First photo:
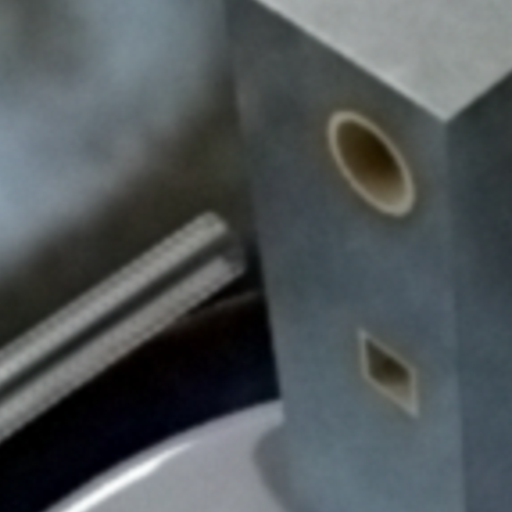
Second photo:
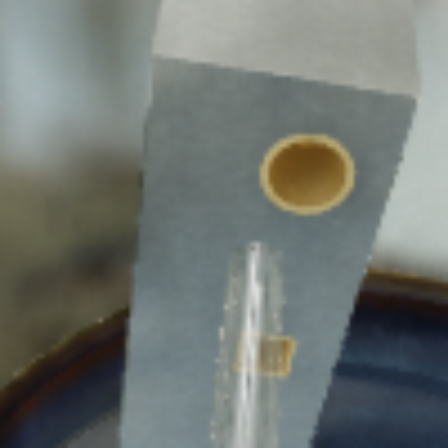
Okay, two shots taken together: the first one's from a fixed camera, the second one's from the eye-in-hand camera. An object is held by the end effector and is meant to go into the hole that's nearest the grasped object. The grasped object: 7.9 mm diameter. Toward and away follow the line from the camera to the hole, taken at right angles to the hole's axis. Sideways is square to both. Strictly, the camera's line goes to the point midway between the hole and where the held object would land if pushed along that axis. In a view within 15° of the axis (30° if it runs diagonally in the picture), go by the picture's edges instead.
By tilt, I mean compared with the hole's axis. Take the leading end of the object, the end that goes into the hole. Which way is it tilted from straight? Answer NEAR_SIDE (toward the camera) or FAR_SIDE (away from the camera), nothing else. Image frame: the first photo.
FAR_SIDE

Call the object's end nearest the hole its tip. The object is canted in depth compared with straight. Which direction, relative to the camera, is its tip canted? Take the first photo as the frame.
Away from the camera

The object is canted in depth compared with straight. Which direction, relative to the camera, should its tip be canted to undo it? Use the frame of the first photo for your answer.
Toward the camera

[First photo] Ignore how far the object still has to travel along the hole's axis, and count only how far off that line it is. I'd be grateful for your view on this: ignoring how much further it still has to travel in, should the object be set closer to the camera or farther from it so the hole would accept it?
closer

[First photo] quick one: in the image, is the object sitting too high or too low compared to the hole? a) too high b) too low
a

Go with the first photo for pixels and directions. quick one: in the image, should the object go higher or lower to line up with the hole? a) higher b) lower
b

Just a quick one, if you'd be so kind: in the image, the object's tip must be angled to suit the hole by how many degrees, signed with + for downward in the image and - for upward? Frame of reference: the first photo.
-2.5°

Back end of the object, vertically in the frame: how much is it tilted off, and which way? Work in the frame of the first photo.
2.5°, up

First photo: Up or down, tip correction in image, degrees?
Up 2.5°
